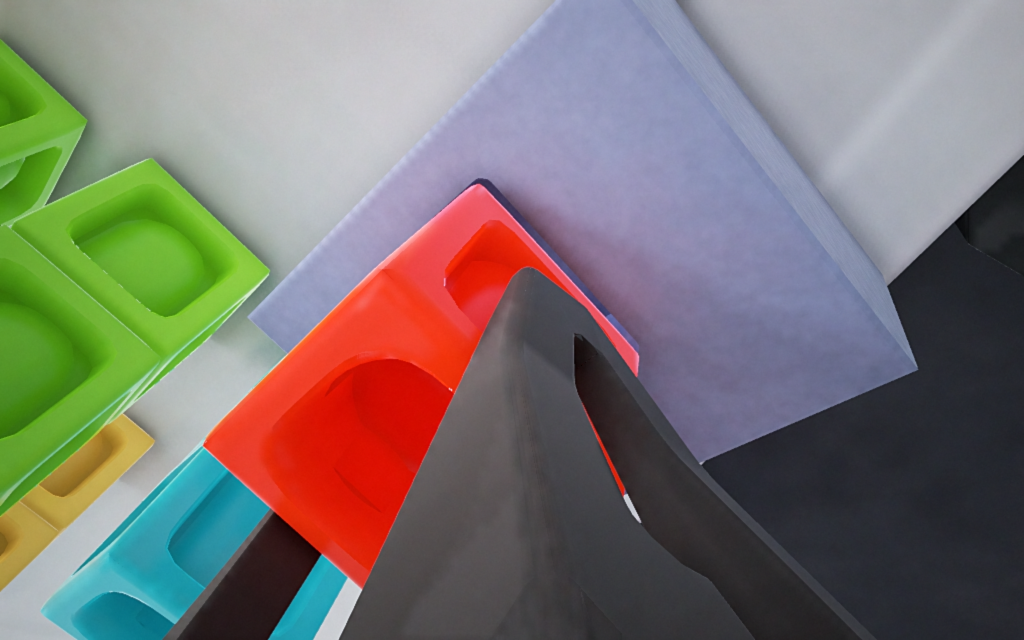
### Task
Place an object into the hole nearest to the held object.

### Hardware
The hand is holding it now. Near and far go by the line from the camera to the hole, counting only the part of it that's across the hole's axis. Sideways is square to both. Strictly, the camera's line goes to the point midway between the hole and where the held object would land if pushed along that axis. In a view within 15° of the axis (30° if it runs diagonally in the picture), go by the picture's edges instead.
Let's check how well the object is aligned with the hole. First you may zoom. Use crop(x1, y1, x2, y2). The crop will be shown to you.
crop(260, 0, 830, 570)
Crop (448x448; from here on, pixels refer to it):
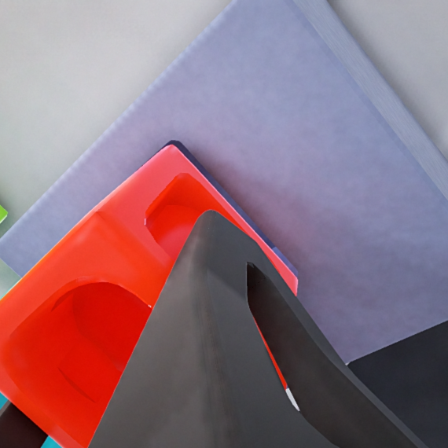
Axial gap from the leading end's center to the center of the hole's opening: 7 mm
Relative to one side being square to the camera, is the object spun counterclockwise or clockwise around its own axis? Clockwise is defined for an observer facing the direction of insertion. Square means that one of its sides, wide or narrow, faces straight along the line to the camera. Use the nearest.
Clockwise
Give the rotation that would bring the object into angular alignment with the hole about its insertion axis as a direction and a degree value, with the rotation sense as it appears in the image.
clockwise 2 deg
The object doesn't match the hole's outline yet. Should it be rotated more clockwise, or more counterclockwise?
It should be rotated more clockwise.
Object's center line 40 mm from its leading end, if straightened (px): (107, 383)
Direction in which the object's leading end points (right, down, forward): [0.22, -0.42, 0.88]
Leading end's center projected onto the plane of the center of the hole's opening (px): (182, 249)
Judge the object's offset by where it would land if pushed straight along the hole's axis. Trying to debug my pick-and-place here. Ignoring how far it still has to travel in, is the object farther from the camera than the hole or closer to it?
Closer
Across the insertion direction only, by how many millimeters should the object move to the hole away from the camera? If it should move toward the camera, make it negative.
+2 mm
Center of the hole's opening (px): (176, 254)
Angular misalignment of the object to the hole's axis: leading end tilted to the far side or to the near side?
Far side
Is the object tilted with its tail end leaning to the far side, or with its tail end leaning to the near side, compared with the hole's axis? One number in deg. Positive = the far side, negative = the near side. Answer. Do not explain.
-8
